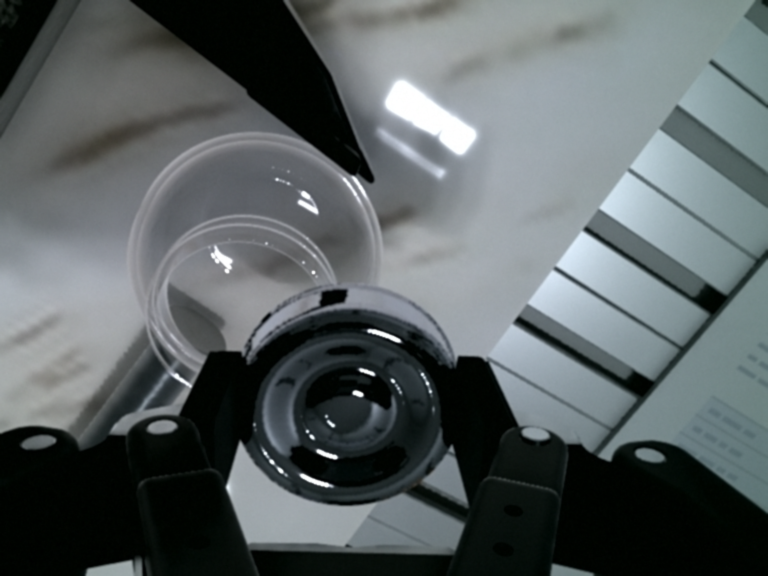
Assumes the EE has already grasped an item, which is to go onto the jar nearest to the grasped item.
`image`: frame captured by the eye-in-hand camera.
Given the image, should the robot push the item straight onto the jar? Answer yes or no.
No. Move the item 27.2 mm left and 6.8 mm toward the camera. Then push it straight on.
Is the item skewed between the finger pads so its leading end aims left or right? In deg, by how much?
left, 1°
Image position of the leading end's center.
x=348, y=384
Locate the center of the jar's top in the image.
x=242, y=324
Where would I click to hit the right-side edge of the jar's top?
x=337, y=333
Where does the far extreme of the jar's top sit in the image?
x=236, y=407
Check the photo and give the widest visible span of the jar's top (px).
194 px
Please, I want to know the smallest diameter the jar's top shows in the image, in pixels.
170 px
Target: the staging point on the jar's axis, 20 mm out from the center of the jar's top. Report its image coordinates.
x=232, y=362
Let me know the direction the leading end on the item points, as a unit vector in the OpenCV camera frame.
[-0.05, -0.36, 0.93]
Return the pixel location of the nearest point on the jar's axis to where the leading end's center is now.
x=235, y=348
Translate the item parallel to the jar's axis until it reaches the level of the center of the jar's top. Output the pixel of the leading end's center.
x=347, y=358
